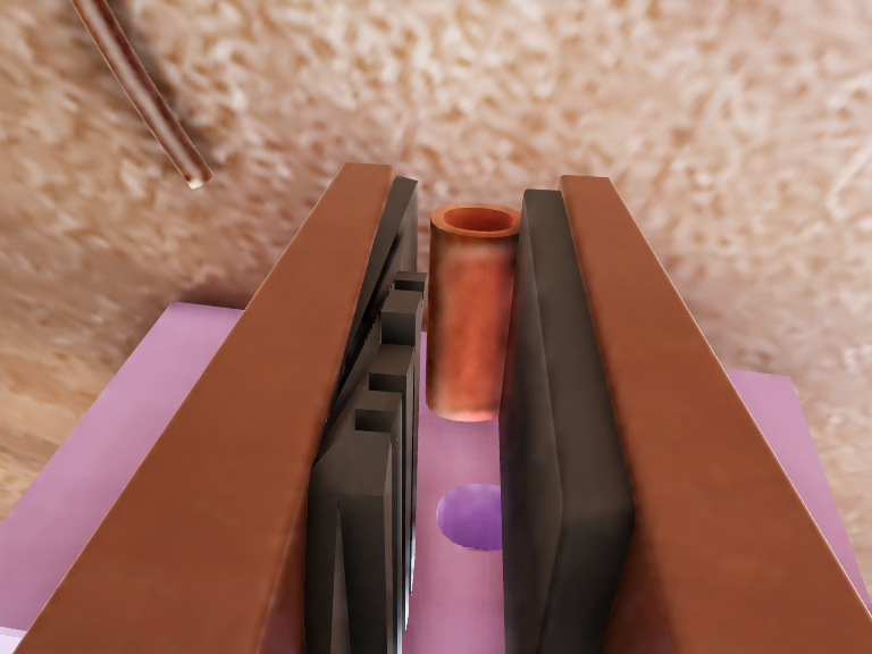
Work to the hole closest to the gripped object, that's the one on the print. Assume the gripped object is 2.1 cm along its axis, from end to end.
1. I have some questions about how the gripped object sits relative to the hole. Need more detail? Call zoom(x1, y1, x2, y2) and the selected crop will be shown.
zoom(180, 174, 660, 654)
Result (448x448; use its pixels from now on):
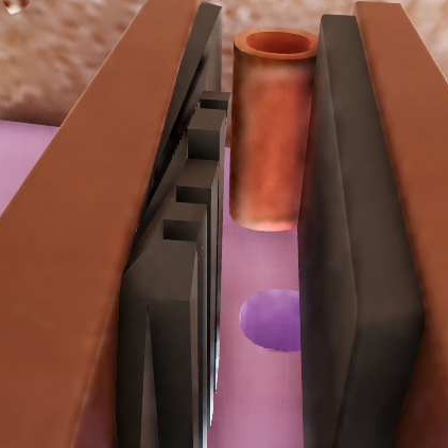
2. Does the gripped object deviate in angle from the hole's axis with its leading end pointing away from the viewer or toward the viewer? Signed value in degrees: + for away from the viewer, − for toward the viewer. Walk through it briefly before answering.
If it were straight, the gripped object would be seen about 46° from end-on
It's seen about 51° from end-on
Its back end leans 51 - 46 = 5° away from the viewer, so its leading end points toward the viewer
=> -5
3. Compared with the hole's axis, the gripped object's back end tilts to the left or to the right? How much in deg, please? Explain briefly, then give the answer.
Leading end at [266, 210]
20 mm back along its center line: [278, 48]
If it were straight, that would be at [278, 56]
The difference has a component of 1.5 px to the left
At about 10.59 px/mm, that's 1.5 / 10.59 = 0.1 mm
Its back end leans asin(0.1 / 20) = 0° that way
=> 0 degrees
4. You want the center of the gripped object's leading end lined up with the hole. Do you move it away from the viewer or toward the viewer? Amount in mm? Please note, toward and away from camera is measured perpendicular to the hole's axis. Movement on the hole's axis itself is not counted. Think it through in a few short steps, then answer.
Leading end at [266, 210], hole at [283, 318]
Gap along the axis ≈ 12.7 mm
Pushed straight in, it lands at [260, 284]
Its miss has a component of 31.7 px away from the viewer
Scale that way ≈ 6.61 px/mm
Offset = 31.7 / 6.61 = 4.8 mm
=> toward, 4.8 mm
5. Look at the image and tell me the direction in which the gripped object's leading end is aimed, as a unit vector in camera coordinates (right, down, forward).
[-0.03, 0.83, 0.55]
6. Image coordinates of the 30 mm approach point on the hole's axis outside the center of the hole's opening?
[307, 112]
